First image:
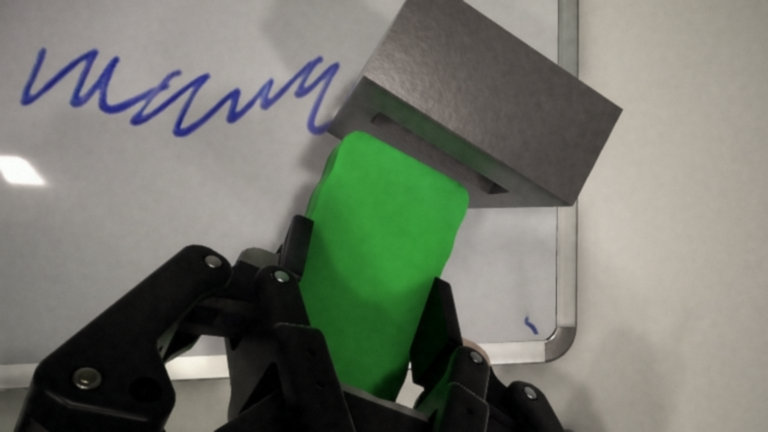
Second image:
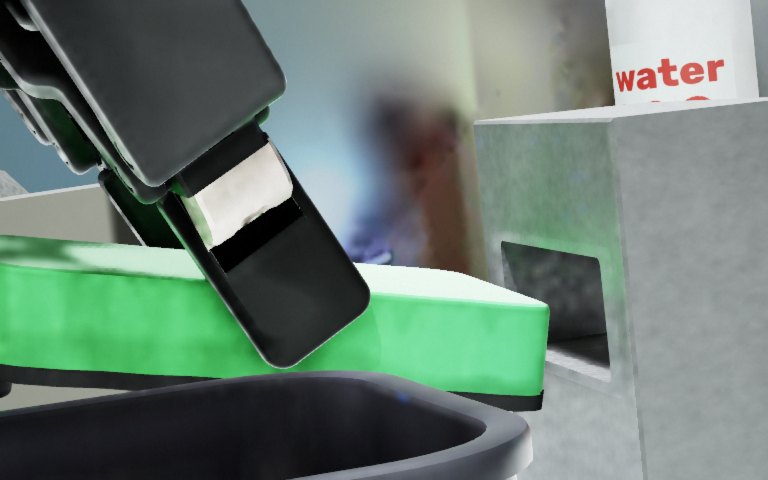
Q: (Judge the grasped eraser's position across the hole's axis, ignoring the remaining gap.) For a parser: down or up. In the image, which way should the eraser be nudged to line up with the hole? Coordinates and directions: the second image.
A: up

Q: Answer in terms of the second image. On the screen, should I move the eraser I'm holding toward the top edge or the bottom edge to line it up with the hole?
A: top

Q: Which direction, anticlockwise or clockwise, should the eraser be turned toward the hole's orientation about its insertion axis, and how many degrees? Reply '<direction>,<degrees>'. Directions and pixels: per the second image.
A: anticlockwise,3

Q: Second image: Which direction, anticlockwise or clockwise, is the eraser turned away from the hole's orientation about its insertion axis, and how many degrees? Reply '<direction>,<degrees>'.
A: clockwise,3

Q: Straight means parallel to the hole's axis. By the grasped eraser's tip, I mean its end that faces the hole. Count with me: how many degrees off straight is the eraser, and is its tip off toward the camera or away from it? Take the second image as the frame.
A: 6 degrees, away from the camera.

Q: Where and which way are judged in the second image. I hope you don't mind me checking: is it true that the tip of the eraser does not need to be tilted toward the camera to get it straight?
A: No

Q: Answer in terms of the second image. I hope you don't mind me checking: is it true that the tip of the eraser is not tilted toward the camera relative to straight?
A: Yes

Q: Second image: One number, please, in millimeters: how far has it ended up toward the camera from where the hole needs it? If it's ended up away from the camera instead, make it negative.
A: -9.6 mm

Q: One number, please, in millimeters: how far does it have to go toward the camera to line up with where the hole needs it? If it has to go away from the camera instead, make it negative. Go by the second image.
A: +9.6 mm

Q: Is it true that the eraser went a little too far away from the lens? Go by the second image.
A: Yes

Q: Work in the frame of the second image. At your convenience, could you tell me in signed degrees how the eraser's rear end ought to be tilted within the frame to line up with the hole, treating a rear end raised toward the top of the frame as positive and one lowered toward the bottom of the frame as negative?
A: -11°
